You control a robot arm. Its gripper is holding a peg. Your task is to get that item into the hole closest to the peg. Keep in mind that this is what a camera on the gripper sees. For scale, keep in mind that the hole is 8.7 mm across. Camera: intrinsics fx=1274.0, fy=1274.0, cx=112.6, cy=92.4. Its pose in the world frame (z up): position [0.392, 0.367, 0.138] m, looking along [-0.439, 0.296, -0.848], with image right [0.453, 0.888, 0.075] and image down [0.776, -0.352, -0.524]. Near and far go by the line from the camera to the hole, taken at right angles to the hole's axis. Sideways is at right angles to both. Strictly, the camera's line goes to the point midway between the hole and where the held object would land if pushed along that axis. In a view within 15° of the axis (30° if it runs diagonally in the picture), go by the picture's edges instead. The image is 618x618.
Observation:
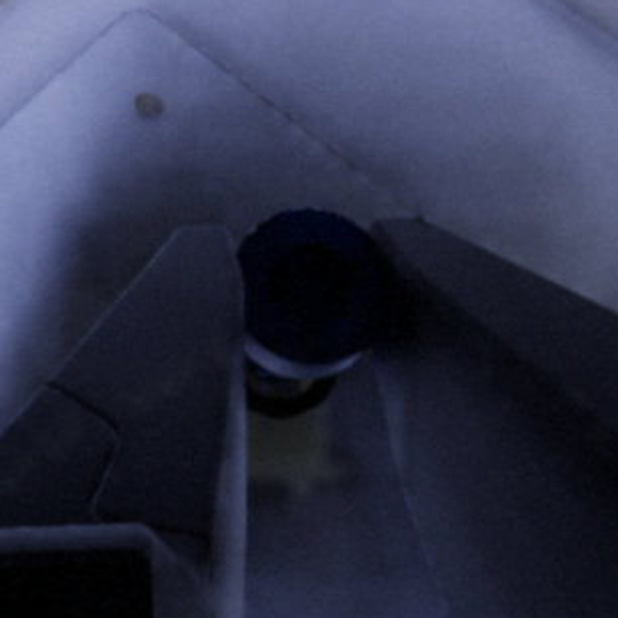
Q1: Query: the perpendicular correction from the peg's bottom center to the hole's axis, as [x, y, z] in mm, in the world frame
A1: [0.3, 0.3, 0.0]
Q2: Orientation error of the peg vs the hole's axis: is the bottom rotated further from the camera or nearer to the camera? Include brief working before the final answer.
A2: If it were straight, the peg would be seen about 23° from end-on
It's seen about 10° from end-on
Its tail end leans 23 - 10 = 13° nearer to the camera, so its bottom points further from the camera
Answer: further
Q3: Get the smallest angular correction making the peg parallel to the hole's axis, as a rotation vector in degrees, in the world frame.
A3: [-11, -8, 0]
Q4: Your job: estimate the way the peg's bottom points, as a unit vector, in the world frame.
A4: [-0.13, 0.19, -0.97]
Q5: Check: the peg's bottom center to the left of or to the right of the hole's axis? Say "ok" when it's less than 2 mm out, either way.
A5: ok
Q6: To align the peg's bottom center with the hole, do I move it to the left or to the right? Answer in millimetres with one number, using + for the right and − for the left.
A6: 0.4
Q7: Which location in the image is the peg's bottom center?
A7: [277, 345]
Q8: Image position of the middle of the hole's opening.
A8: [276, 356]
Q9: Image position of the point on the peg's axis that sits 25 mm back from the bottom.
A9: [303, 298]
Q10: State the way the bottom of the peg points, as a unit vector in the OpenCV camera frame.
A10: [0.04, 0.34, 0.94]
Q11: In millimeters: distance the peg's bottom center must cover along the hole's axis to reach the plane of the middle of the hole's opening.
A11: 2.6 mm
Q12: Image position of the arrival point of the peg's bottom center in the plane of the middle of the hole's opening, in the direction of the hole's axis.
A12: [273, 354]
